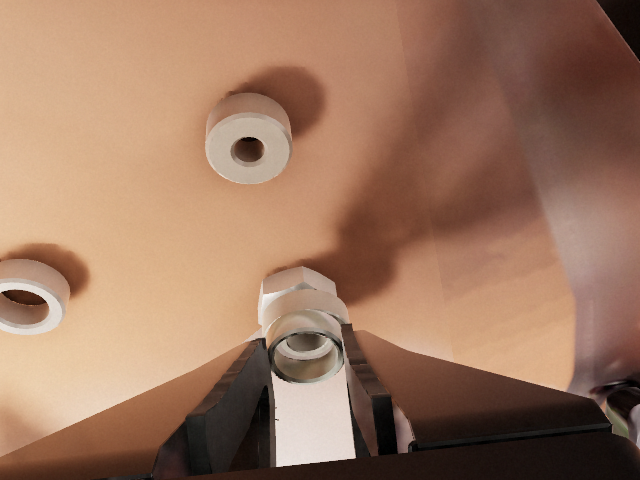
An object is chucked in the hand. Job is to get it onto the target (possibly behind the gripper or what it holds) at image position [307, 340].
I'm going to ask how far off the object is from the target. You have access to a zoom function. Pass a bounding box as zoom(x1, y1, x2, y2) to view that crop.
zoom(200, 230, 370, 400)
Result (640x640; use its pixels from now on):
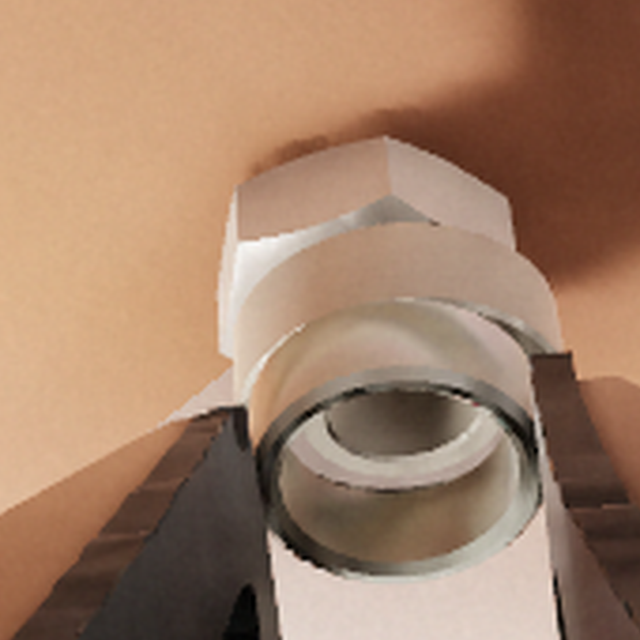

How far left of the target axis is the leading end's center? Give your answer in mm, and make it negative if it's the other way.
0.5

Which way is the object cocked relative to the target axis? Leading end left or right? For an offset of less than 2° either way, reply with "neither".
neither

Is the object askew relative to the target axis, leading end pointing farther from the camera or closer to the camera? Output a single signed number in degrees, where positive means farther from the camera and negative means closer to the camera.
8

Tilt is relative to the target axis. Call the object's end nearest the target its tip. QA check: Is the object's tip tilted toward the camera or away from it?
The tip is tilted 8° away from the camera.

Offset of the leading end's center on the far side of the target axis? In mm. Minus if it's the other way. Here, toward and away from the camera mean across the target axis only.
-8.3

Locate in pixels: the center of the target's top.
(404, 414)

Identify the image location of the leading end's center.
(395, 403)

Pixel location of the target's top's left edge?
(235, 430)

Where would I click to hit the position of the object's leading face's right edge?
(540, 391)

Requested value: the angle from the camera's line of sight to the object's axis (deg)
43

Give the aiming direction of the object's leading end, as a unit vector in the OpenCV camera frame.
[-0.06, -0.57, 0.82]

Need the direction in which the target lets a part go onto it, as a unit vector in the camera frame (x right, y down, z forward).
[-0.08, -0.68, 0.73]

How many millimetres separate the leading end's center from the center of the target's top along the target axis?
5.7 mm

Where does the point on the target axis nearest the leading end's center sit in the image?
(410, 486)

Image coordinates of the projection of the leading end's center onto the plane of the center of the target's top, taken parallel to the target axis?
(388, 331)
